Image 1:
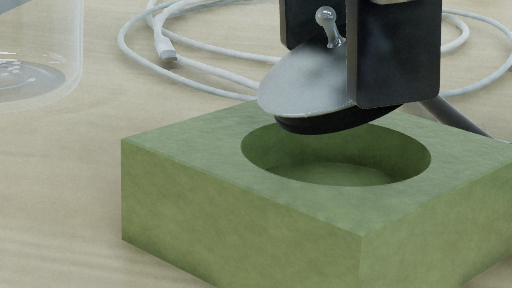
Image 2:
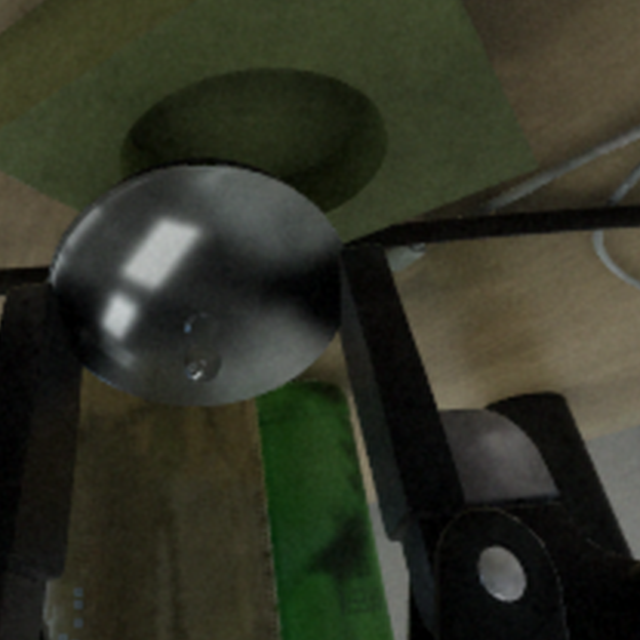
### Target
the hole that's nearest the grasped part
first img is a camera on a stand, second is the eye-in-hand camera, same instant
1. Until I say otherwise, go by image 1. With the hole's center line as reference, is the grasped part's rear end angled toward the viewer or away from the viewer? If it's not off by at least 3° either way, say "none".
toward
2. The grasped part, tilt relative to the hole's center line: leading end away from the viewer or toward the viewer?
away
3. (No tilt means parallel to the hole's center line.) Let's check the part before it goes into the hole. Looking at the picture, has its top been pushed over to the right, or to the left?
Left
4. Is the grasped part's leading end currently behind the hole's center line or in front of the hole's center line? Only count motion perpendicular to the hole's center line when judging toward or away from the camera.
in front
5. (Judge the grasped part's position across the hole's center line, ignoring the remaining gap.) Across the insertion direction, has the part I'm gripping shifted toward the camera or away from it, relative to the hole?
It has shifted toward the camera.
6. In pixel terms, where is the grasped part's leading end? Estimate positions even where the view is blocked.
(354, 87)
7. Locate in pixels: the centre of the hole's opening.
(335, 149)
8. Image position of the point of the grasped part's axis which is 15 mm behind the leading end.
(334, 39)
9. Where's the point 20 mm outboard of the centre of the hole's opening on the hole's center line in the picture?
(340, 83)
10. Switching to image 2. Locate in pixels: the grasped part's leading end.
(201, 270)
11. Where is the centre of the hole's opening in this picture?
(254, 165)
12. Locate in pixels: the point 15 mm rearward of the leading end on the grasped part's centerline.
(201, 330)
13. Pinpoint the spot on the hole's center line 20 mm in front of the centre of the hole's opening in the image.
(267, 252)
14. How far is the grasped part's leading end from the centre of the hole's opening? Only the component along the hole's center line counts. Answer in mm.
22.5 mm
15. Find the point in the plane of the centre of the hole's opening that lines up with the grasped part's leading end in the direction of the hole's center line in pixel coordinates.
(195, 170)
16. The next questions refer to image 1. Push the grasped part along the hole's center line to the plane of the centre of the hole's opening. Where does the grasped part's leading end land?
(348, 165)
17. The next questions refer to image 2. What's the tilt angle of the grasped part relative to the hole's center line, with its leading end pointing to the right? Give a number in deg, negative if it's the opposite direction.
0
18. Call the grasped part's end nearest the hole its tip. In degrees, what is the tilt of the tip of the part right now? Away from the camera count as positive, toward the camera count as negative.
+26°
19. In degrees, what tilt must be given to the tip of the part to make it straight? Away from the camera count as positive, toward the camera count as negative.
-26°
